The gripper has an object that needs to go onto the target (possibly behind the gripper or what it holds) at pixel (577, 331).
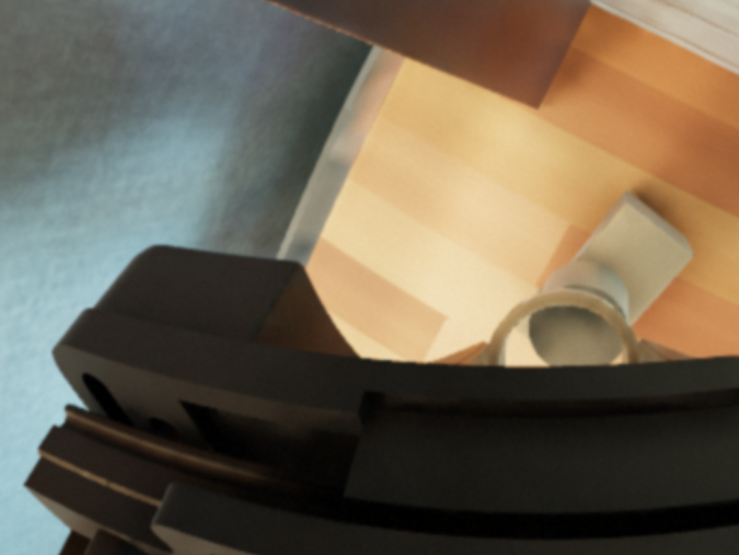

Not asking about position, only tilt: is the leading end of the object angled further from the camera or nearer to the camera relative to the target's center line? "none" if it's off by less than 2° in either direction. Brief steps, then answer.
If it were straight, the object would be seen about 25° from end-on
It's seen about 10° from end-on
Its back end leans 25 - 10 = 15° nearer to the camera, so its leading end points further from the camera
Final answer: Further

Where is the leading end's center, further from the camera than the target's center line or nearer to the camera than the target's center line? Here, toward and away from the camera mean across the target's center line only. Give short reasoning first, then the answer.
Leading end at x=563, y=356, target at x=577, y=331
Gap along the axis ≈ 5.4 mm
Pushed straight on, it lands at x=565, y=349
Its miss has a component of 20.0 px further from the camera
Scale that way ≈ 3.08 px/mm
Offset = 20.0 / 3.08 = 6.5 mm
Final answer: Further

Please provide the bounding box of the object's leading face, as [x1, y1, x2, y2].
[492, 288, 635, 422]

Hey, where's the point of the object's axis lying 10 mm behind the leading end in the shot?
x=563, y=363
